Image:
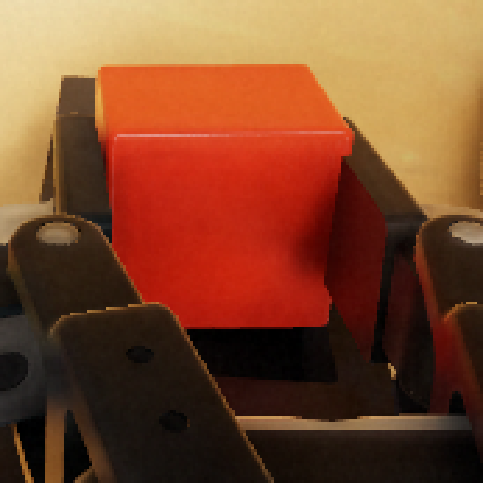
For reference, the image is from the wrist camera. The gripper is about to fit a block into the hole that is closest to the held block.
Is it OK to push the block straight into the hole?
Not yet. Swing the block's rear end 4.1 degrees to the near side, pivoting on its leading end. Twist it 7.0 degrees clockwise, as seen from its rear end. Then slide it straight in.

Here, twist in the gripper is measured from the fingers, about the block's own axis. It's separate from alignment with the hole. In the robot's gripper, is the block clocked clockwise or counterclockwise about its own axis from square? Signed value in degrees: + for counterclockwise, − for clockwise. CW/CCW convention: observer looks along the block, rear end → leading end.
0.7

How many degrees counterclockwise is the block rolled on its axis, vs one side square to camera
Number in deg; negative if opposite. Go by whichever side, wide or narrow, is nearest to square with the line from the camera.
11.9

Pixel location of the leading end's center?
(202, 283)

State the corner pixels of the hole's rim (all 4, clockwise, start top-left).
(86, 245), (312, 260), (339, 384), (73, 364)
